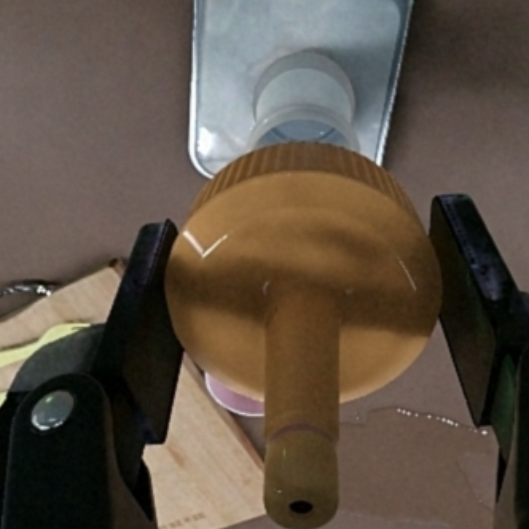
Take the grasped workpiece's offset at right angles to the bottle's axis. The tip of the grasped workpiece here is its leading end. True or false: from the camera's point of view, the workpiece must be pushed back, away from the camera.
True
